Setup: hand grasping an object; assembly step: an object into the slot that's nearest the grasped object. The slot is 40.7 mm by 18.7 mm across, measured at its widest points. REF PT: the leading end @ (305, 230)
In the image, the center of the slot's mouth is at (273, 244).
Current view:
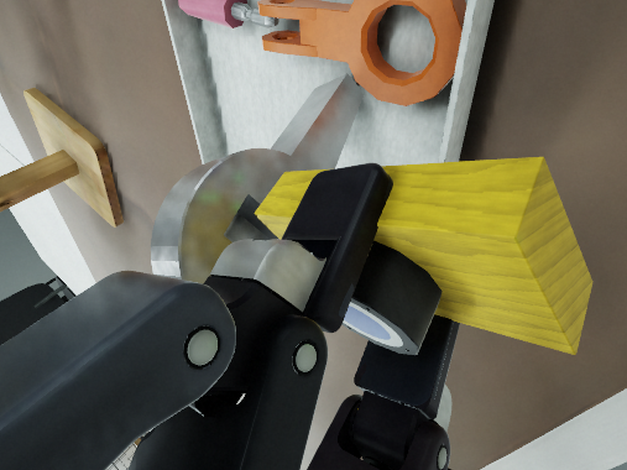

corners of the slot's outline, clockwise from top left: (248, 193), (314, 252), (297, 291), (223, 235)
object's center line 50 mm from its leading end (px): (437, 247)
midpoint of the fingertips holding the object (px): (397, 226)
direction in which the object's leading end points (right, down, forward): [-0.64, 0.00, 0.77]
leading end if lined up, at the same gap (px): (314, 243)
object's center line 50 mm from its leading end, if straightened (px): (441, 222)
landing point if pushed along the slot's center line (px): (265, 232)
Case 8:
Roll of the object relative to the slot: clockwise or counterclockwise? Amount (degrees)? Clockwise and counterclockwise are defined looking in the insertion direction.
clockwise, 3°
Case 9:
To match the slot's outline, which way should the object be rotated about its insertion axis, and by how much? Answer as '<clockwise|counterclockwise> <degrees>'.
counterclockwise 3
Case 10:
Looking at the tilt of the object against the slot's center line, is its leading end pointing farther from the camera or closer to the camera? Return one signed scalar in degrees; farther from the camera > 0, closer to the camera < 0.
2
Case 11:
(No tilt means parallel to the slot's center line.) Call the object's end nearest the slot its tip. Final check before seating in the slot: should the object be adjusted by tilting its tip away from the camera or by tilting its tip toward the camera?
It should be adjusted by tilting its tip 2° toward the camera.
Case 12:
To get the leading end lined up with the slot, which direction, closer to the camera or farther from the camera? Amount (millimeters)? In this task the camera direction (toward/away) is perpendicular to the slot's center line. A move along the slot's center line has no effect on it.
farther, 4 mm
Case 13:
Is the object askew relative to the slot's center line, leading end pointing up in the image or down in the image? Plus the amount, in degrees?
up, 7°
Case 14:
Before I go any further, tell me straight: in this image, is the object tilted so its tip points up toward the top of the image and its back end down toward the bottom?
Yes
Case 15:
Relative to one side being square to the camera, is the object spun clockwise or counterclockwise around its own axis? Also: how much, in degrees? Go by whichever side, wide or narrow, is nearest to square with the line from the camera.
clockwise, 32°
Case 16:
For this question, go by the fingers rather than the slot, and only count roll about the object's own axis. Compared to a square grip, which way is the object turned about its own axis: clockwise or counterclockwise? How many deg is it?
clockwise, 1°
